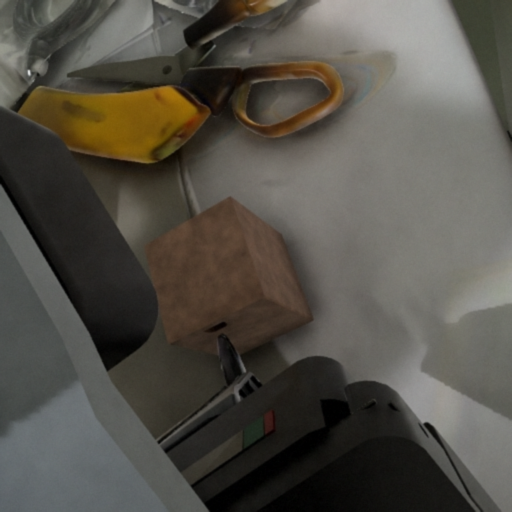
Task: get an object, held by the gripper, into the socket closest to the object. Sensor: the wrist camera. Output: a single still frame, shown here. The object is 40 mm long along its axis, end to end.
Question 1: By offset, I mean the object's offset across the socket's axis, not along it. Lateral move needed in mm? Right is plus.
-1.2 mm
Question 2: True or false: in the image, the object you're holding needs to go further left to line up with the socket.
True
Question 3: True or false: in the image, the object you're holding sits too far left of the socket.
False
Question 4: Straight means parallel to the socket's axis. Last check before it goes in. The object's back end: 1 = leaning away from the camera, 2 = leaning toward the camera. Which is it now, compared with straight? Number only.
2
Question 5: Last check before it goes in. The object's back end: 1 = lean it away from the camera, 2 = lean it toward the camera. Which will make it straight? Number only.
1
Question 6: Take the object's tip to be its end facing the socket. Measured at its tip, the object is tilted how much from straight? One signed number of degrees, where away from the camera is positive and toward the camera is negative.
+16°
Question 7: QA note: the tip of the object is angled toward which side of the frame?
Left
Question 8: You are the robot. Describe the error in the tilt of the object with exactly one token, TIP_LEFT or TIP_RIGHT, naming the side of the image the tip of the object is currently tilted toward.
TIP_LEFT
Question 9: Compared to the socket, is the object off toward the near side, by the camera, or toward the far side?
Toward the far side, 3.0 mm.
